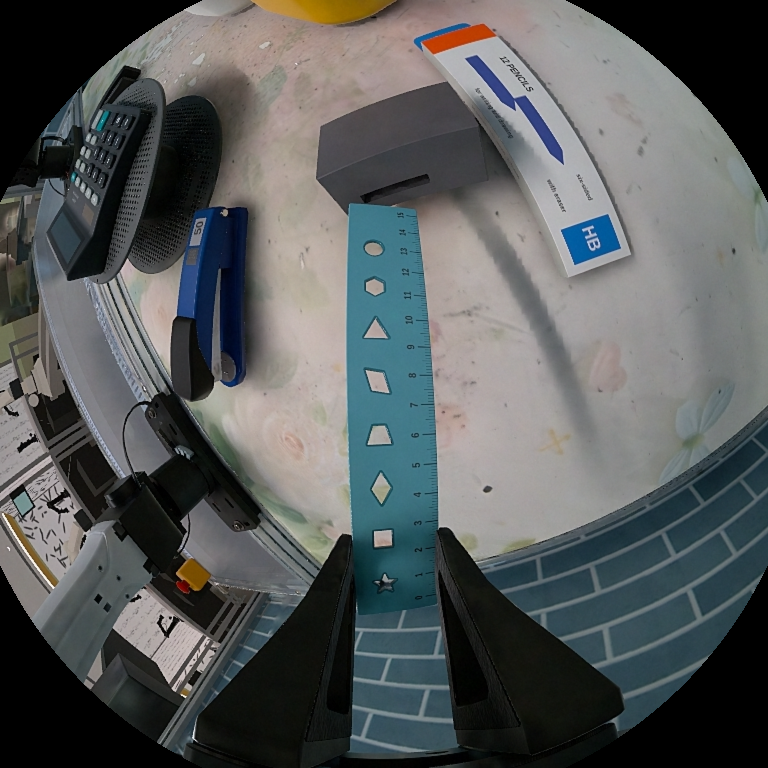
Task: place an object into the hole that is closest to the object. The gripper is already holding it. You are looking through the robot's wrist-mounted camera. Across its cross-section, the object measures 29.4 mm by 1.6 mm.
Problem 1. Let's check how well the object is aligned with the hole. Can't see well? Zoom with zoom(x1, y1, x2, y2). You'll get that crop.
zoom(130, 50, 540, 460)
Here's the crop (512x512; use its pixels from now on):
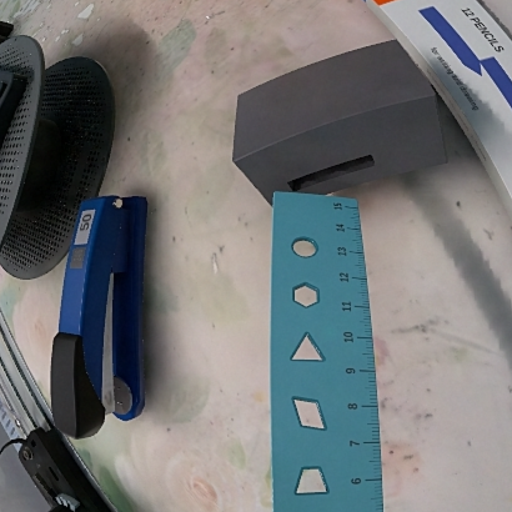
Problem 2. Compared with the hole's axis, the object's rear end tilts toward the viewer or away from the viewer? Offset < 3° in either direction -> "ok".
ok
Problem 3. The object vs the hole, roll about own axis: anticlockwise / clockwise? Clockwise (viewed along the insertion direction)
clockwise
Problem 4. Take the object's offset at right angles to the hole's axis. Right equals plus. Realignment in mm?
7 mm
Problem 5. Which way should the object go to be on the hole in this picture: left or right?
right
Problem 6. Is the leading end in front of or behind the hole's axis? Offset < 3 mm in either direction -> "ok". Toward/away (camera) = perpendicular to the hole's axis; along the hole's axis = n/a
in front
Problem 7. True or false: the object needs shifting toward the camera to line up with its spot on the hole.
False
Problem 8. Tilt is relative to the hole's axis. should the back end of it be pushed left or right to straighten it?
right
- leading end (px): (316, 195)
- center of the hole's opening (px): (330, 172)
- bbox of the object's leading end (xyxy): [273, 190, 357, 201]
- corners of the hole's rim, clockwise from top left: (286, 182), (371, 154), (375, 165), (293, 191)
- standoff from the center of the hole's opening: 16 mm
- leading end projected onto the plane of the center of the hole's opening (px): (312, 167)
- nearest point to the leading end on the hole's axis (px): (336, 200)
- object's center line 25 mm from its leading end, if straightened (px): (323, 249)
